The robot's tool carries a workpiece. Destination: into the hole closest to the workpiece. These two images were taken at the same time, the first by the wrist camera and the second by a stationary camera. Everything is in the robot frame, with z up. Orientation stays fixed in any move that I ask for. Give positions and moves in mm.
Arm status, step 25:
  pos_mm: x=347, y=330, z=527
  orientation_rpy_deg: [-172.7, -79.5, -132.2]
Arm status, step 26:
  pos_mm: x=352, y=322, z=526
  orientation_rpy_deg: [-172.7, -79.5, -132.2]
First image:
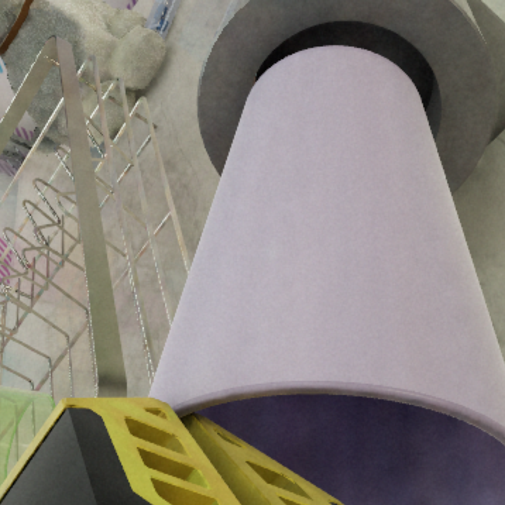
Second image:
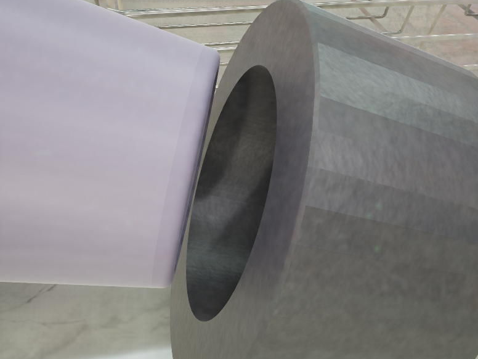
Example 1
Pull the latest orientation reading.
[-172.7, -79.5, -132.2]
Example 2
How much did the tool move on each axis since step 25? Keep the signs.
x=5, y=-8, z=-1
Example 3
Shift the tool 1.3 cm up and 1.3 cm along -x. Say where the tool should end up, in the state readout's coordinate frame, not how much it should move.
x=339, y=322, z=539
